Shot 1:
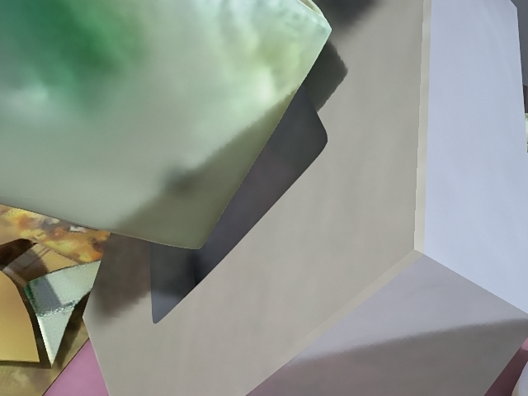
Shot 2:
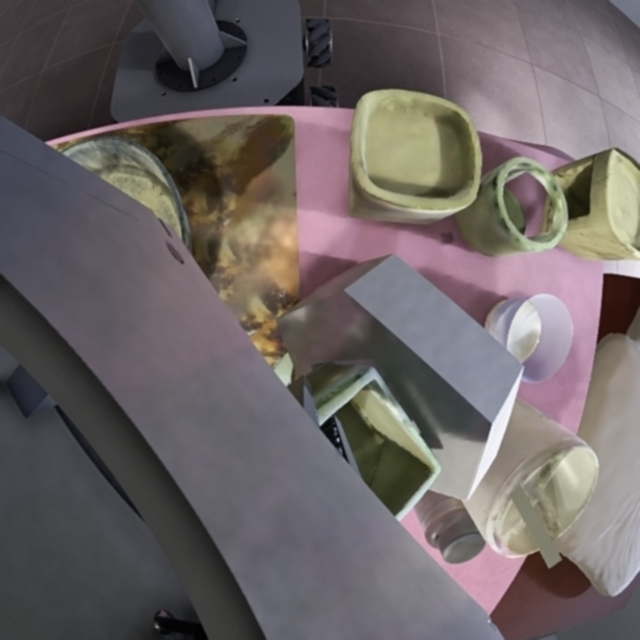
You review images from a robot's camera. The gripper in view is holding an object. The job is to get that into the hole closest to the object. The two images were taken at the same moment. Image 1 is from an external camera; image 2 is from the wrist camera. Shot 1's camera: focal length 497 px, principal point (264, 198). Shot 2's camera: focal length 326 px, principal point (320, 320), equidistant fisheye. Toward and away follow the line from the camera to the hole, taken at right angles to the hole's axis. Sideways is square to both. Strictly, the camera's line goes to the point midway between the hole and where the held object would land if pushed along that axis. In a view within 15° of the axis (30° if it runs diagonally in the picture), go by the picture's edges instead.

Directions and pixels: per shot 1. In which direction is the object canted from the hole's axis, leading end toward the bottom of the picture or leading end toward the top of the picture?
Up

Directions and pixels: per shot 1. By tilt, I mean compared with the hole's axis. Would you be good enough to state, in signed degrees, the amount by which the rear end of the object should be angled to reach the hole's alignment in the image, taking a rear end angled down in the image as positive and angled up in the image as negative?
-8.7°

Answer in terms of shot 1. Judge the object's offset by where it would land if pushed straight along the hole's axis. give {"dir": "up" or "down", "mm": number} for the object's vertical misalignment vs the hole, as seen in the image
{"dir": "up", "mm": 21}

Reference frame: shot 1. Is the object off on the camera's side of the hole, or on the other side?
the camera's side

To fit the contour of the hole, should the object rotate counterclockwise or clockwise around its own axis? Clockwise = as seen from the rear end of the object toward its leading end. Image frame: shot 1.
Clockwise

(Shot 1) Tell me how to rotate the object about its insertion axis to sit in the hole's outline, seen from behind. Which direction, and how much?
Clockwise, 2.9 degrees

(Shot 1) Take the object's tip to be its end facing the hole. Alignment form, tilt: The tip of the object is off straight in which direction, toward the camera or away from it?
The tip is off straight by 2.4° toward the camera.

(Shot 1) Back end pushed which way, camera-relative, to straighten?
Toward the camera.

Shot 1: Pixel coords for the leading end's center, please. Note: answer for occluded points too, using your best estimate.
(237, 91)

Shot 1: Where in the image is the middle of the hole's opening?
(214, 161)

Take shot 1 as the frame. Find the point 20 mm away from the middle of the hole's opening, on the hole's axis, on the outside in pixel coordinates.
(157, 130)

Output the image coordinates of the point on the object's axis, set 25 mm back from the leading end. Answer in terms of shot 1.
(156, 56)

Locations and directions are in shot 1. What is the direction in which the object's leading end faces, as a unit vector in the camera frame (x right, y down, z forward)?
[0.84, 0.28, 0.46]

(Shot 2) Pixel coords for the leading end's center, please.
(378, 412)

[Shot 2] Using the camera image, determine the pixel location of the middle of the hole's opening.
(368, 411)

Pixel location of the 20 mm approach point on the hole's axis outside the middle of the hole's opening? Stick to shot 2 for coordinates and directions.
(346, 434)

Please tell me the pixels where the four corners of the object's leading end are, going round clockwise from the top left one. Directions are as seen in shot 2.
(320, 361), (374, 363), (445, 471), (379, 442)

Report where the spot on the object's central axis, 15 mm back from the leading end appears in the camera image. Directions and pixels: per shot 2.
(357, 430)

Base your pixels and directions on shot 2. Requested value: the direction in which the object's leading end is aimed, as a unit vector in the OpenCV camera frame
[0.75, -0.57, 0.33]

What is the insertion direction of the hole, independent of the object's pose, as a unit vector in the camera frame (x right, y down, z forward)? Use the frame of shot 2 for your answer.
[0.70, -0.54, 0.47]

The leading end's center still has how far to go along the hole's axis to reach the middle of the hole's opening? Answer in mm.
6 mm

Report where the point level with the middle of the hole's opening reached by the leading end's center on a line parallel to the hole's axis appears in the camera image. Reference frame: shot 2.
(384, 405)

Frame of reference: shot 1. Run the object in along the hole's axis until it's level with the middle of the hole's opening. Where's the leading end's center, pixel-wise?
(252, 101)

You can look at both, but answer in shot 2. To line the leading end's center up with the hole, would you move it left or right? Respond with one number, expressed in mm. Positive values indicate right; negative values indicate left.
-4
